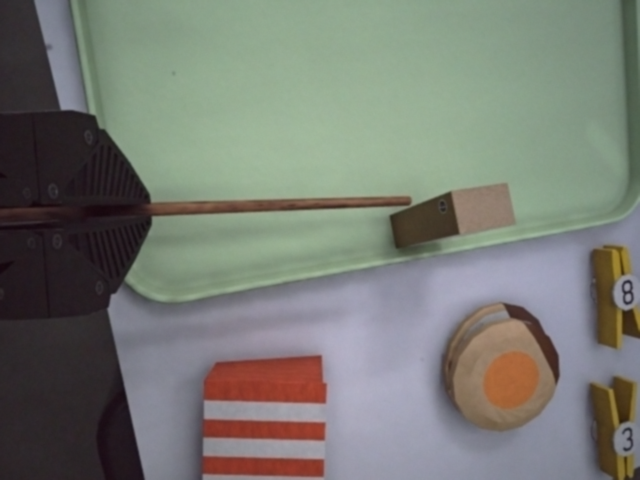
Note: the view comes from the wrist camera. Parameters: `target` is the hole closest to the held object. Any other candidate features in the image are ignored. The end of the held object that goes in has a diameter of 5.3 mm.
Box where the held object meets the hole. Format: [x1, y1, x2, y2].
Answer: [340, 140, 460, 260]
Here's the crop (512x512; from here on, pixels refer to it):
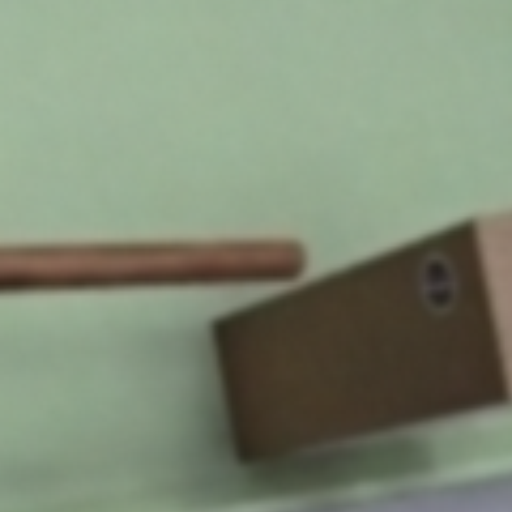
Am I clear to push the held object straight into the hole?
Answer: No. Tilt the held object's back end 5.7° down in the image, pivoting on its leading end. Shift the held object 5.4 mm down in the image and 8.0 mm toward the camera. Then push it straight in.
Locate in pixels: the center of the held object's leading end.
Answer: [298, 259]
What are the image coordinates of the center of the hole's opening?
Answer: [438, 284]
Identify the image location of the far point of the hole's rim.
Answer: [424, 285]
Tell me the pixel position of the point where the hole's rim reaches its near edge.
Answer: [452, 282]
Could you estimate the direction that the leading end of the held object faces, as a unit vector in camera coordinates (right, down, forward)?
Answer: [0.95, -0.06, 0.32]
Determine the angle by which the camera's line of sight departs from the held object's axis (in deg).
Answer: 60.5°
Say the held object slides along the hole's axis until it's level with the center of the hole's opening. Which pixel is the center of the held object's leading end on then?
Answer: [396, 245]
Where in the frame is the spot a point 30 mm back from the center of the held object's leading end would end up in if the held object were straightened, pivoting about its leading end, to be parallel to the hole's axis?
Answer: [72, 292]
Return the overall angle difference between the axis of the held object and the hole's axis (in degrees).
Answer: 5.8°
